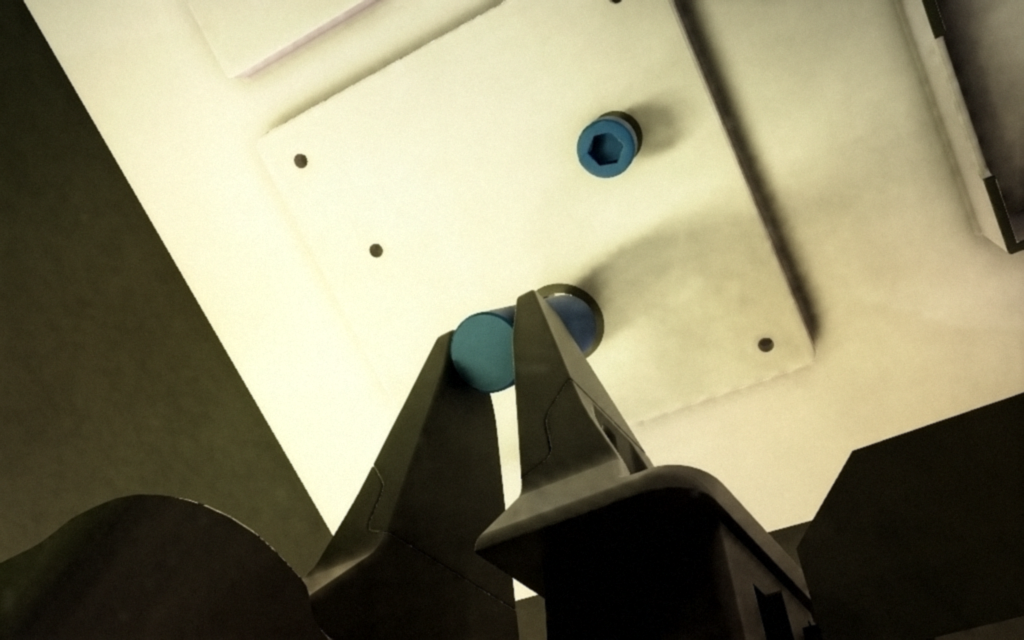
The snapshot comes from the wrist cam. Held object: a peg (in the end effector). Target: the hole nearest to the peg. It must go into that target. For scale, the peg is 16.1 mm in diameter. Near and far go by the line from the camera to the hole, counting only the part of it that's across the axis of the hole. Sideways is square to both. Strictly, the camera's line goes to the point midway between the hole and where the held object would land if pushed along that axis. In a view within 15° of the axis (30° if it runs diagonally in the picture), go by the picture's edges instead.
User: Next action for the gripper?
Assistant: Tilt the peg's tail end 14° right and 7° to the far side, pivoting on its leading end. Shift the peg 1.3 mm left and 2.5 mm to the far side. Then push it straight in.

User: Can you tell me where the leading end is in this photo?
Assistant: (566, 326)

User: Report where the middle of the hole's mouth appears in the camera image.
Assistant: (561, 324)

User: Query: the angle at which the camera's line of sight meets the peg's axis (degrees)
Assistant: 20

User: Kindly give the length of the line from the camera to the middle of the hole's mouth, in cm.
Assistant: 21.3 cm

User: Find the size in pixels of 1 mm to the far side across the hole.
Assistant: 3.6

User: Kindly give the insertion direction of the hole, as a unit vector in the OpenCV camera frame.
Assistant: [0.22, -0.32, 0.92]

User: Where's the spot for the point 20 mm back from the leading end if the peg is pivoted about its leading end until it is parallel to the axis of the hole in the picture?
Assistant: (552, 355)

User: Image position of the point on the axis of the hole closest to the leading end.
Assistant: (557, 332)

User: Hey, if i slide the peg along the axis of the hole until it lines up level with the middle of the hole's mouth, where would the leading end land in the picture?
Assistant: (569, 318)

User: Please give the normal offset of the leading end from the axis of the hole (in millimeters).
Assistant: 2.8
